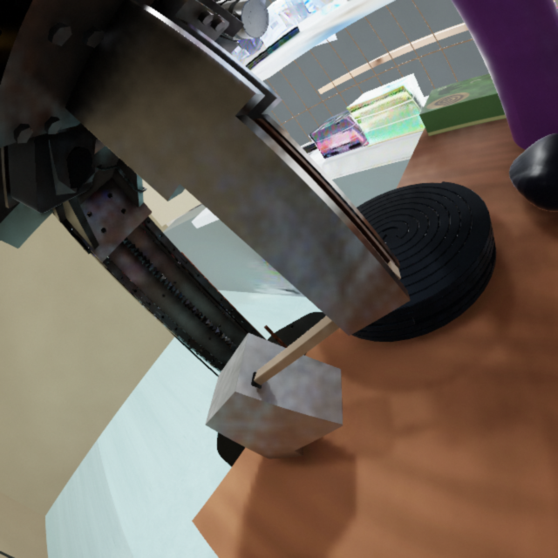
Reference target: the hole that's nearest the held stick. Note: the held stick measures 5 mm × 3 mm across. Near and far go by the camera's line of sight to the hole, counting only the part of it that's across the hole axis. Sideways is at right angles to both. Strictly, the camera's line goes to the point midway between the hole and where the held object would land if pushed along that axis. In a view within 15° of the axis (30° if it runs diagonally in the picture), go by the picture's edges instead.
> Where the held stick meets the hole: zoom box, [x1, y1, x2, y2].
[230, 310, 330, 410]
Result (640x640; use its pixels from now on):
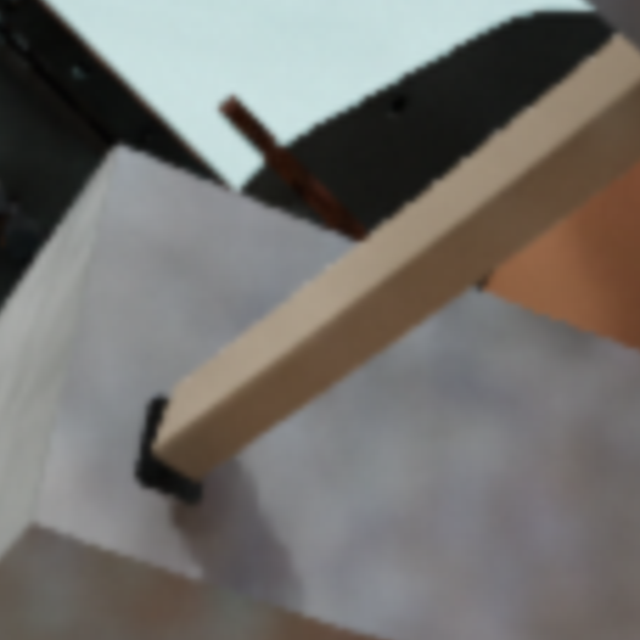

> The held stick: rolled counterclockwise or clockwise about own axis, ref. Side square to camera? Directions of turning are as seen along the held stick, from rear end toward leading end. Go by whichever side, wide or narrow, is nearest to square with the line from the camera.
counterclockwise

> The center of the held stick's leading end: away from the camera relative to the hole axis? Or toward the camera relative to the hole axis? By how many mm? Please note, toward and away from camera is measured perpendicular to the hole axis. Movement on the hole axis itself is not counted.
away, 1.0 mm

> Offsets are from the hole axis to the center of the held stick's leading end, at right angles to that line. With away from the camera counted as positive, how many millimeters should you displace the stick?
-1.0 mm

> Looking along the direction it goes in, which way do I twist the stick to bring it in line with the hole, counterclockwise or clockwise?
Twist it 8° counterclockwise.

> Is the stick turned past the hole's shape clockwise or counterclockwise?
clockwise
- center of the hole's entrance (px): (174, 448)
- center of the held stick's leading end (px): (187, 431)
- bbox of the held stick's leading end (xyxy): [150, 381, 222, 483]
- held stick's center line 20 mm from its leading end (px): (428, 254)
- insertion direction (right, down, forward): [-0.46, 0.68, 0.57]
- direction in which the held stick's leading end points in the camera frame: [-0.58, 0.61, 0.54]

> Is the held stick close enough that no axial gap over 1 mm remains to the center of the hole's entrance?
yes
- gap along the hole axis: 0.5 mm
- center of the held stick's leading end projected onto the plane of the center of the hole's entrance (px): (183, 436)
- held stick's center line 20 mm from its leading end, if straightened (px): (373, 229)
